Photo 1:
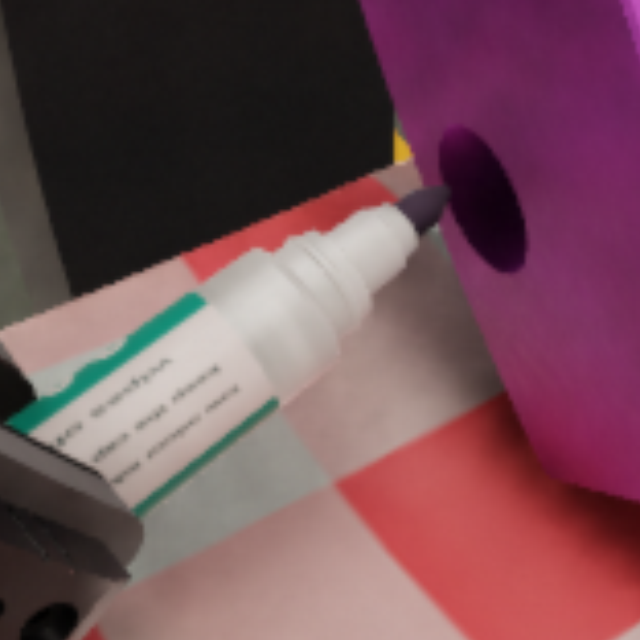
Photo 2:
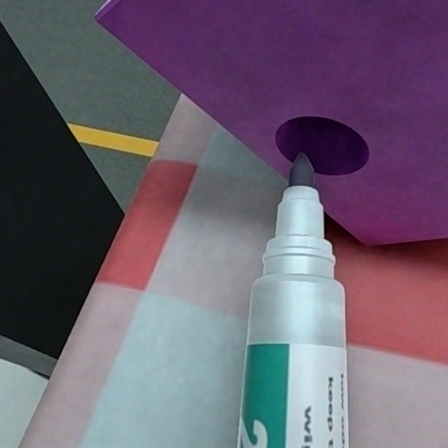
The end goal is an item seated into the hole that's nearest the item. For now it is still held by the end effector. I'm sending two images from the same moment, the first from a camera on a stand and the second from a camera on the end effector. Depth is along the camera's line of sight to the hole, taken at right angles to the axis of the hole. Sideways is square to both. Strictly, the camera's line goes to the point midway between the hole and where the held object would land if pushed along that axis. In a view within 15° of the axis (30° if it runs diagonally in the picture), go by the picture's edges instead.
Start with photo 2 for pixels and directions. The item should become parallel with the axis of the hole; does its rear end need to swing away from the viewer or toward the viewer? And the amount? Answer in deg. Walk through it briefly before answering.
If it were straight, the item would be seen about 56° from end-on
It's seen about 62° from end-on
Its rear end leans 62 - 56 = 6° away from the viewer, so its leading end points toward the viewer
Answer: 6° toward
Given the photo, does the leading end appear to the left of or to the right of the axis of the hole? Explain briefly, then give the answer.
Leading end at x=302, y=154, hole at x=321, y=148
Gap along the axis ≈ 2.8 mm
Pushed straight in, it lands at x=305, y=143
Its miss has a component of 16.6 px to the left
Scale that way ≈ 4.73 px/mm
Offset = 16.6 / 4.73 = 3.5 mm
Answer: left
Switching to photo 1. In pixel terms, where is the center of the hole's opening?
x=480, y=200
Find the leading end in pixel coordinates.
x=447, y=189
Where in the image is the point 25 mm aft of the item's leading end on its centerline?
x=302, y=299
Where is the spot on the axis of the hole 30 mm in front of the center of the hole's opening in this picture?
x=272, y=285
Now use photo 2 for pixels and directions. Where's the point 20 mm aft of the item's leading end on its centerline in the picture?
x=299, y=250
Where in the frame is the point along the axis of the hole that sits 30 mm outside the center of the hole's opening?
x=285, y=287
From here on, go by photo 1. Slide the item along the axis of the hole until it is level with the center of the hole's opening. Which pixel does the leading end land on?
x=465, y=182
